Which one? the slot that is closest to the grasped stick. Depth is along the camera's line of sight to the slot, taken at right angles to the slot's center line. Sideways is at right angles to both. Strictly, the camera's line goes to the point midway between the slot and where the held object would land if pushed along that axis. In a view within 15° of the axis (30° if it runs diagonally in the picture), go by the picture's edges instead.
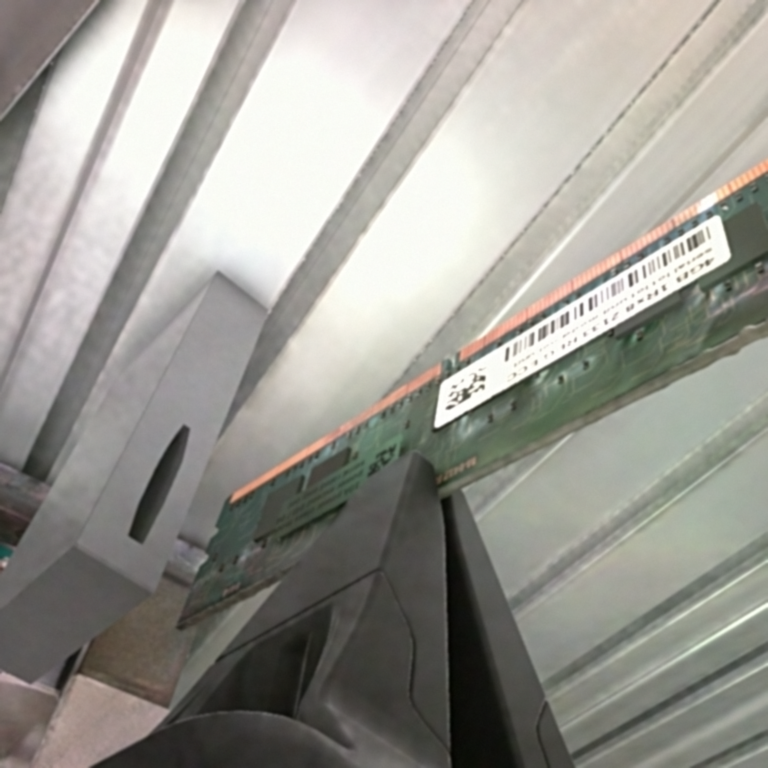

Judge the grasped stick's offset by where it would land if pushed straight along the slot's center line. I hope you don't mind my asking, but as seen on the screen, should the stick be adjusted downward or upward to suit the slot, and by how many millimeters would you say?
Upward, 17.5 mm
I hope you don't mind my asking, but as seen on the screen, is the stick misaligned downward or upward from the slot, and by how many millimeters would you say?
Downward, 17.5 mm
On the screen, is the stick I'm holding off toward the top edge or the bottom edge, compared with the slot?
bottom
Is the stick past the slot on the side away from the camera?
No
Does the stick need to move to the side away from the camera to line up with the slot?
Yes
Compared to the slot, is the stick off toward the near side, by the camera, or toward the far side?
Toward the near side, 7.9 mm.
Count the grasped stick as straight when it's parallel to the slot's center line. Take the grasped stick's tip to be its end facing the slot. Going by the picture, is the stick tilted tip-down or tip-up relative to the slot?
tip-up
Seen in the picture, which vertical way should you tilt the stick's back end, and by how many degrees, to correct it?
Up, 4°
